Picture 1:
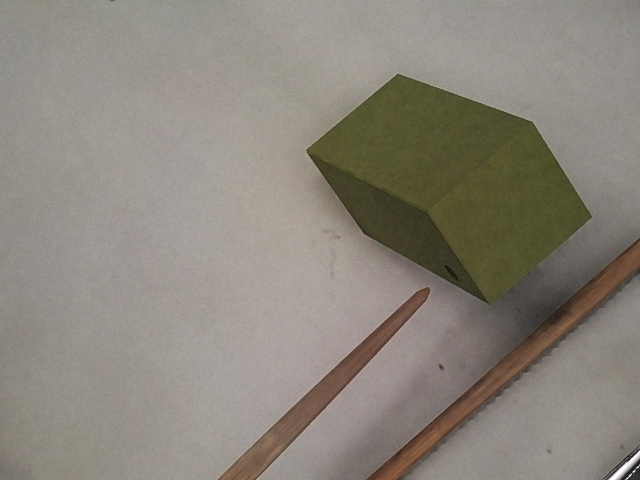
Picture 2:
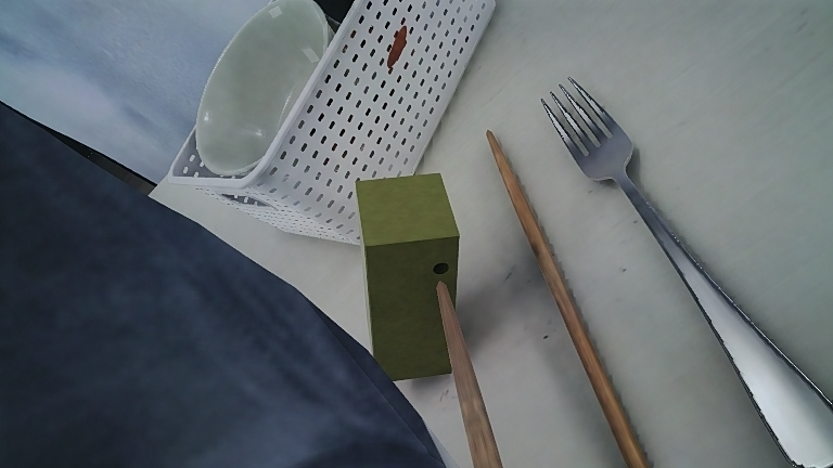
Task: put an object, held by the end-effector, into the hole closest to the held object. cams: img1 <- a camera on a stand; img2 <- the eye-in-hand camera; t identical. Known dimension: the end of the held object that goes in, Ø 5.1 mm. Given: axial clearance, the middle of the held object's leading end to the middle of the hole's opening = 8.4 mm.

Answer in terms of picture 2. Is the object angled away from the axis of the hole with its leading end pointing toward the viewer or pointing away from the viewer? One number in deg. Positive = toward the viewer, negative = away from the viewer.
-12
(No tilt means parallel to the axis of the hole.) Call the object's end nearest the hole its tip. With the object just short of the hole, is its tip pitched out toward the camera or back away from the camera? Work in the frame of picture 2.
Back away from the camera
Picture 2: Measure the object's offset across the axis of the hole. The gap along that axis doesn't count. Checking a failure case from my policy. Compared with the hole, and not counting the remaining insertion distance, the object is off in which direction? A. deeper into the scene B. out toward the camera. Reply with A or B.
B
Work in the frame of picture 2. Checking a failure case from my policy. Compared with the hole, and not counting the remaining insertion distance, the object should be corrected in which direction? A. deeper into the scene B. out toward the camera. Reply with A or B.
A
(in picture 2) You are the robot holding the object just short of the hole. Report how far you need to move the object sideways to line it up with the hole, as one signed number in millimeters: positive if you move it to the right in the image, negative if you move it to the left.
+1.6 mm
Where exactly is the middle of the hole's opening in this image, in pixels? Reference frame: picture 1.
(452, 273)
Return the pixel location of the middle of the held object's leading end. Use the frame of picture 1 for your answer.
(428, 288)
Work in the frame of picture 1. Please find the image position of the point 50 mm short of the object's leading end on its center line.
(307, 409)
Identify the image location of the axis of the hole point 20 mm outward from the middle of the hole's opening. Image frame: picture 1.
(398, 319)
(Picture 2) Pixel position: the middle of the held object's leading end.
(440, 282)
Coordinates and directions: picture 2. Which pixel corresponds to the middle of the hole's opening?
(441, 268)
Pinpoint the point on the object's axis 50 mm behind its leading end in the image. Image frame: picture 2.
(464, 376)
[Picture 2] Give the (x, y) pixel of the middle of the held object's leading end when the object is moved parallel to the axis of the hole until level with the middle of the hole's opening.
(436, 266)
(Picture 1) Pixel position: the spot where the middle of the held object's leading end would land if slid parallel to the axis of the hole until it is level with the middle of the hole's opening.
(451, 269)
